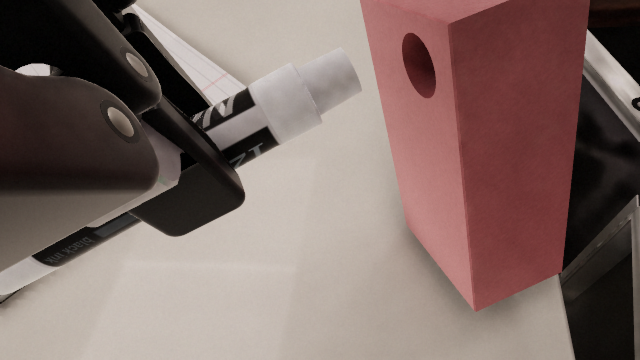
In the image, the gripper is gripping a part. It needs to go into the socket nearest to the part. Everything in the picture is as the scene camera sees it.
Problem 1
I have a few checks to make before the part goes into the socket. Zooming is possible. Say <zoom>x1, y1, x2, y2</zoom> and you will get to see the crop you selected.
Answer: <zoom>150, 0, 490, 340</zoom>
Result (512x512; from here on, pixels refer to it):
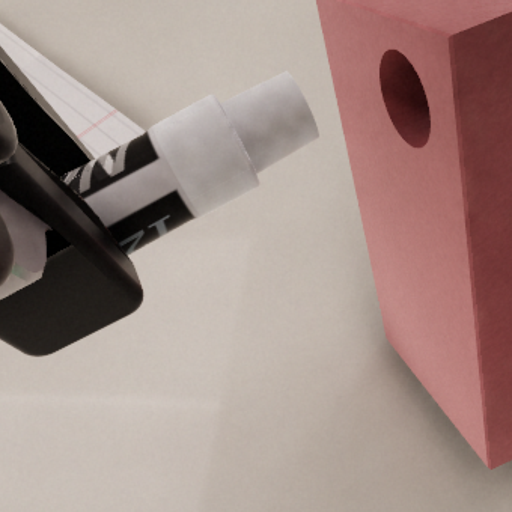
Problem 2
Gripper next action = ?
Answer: Tilt the part's rear end 6.5° toward the top of the picture and 6.1° toward the viewer, pivoting on its leading end. Shift the part 5.5 mm toward the bottom of the picture and 5.1 mm away from the viewer. Then slide it straight in.
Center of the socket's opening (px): [403, 100]
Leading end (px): [302, 105]
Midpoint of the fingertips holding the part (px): [73, 258]
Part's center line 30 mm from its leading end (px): [143, 190]
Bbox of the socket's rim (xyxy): [379, 49, 430, 148]
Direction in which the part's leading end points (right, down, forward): [0.88, -0.47, -0.04]
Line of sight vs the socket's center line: 66.9°
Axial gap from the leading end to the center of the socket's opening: 19.0 mm
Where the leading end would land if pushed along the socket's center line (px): [405, 64]
